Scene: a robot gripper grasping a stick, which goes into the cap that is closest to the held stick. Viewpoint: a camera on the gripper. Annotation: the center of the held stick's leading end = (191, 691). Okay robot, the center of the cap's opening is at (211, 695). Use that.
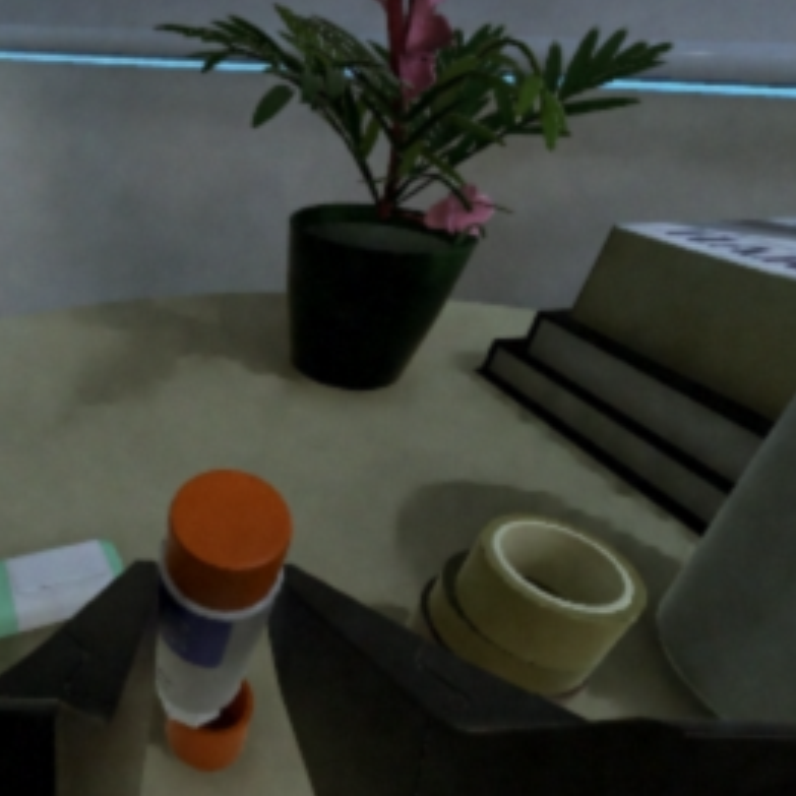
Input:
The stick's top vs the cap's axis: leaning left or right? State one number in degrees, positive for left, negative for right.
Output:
-2

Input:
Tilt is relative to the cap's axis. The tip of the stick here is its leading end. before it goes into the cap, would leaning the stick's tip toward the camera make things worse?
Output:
no

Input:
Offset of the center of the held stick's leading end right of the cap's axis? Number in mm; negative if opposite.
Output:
-5.1

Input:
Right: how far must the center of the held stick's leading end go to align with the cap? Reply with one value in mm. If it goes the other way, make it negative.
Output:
5.1

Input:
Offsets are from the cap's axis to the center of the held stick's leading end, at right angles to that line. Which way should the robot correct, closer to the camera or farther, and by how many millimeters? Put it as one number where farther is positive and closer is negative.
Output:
+2.5 mm

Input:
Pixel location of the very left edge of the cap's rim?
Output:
(176, 687)

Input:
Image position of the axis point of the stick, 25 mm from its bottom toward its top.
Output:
(200, 653)

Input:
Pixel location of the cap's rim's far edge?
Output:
(216, 664)

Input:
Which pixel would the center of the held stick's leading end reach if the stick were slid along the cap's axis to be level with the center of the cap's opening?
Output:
(190, 699)
